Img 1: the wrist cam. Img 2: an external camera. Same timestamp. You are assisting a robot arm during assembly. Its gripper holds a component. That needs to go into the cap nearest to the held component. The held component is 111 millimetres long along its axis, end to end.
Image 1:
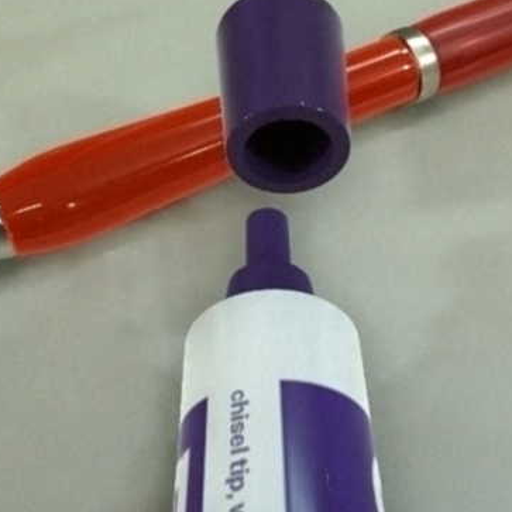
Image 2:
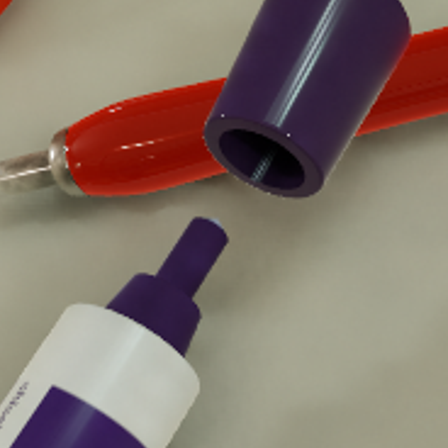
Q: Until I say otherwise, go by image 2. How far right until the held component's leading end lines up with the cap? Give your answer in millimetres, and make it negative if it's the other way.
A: 1.3
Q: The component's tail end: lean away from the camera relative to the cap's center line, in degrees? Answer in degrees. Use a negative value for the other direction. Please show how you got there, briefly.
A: If it were straight, the component would be seen about 67° from end-on
It's seen about 62° from end-on
Its tail end leans 67 - 62 = 5° closer to the camera, so its leading end points farther from the camera
So: -5
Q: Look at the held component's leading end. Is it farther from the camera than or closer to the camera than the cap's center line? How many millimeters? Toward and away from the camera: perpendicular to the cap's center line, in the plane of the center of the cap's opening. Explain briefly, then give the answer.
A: Image 2: leading end at x=217, y=218, cap at x=261, y=160
Image 1: leading end at x=266, y=211, cap at x=288, y=152
Let g be the gap along the axis, d the offset away from image 2's camera, and s the offset to the right in image 2
s ≈ -1.3 mm
In image 2 it looks 8.4 mm out along the axis: 0.89 g + 0.46 d = 8.4
In image 1 it looks -3.1 mm across the axis (right is positive): -0.63 d + 0.78 s = -3.1
Solving: g = 7.7 mm, d = 3.3 mm
So: Farther, 3.3 mm
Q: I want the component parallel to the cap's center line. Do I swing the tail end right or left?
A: Right
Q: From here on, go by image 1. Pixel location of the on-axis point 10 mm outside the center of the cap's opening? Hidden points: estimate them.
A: x=293, y=214
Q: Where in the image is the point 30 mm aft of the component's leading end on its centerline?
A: x=275, y=449
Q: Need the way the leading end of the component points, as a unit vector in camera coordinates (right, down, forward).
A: [-0.01, -0.61, 0.79]
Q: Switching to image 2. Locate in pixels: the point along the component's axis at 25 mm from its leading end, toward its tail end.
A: x=104, y=394
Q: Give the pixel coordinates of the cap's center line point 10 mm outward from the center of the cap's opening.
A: x=224, y=229
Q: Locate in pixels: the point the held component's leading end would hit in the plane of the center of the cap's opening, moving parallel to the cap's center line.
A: x=246, y=166
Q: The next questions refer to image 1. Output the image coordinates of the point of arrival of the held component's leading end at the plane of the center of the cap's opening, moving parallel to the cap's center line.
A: x=264, y=165
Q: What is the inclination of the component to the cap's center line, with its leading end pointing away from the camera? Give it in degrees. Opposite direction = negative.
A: 6
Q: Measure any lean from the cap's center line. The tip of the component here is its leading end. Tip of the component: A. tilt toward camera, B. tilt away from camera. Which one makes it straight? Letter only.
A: A
